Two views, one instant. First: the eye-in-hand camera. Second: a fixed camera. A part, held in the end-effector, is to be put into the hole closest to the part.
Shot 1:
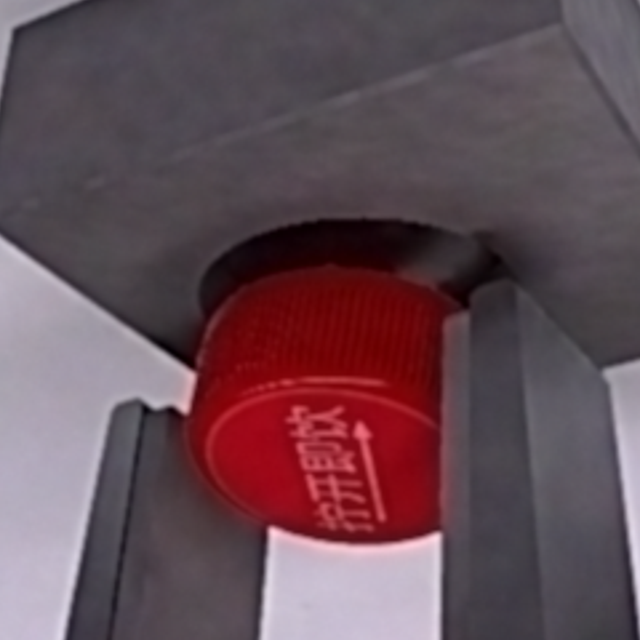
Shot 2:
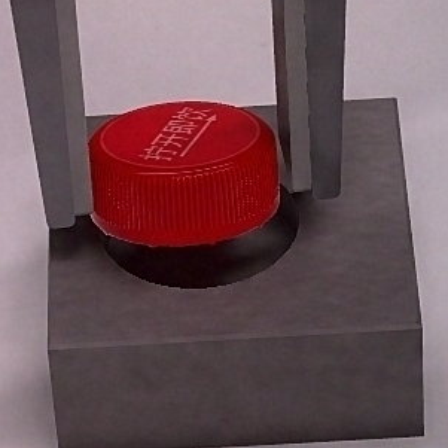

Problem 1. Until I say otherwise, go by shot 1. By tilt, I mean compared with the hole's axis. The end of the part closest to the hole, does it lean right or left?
It leans right.
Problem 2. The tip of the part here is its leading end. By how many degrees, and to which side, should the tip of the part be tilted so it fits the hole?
7° to the left
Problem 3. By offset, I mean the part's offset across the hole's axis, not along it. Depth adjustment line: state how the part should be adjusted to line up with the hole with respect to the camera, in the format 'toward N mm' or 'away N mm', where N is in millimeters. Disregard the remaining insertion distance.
toward 3 mm
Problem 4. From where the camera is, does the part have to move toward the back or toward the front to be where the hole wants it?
front
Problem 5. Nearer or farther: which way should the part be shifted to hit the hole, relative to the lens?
Nearer
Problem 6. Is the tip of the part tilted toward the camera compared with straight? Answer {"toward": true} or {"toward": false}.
{"toward": false}
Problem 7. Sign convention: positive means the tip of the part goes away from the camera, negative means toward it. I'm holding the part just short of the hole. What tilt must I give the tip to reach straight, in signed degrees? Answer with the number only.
-13
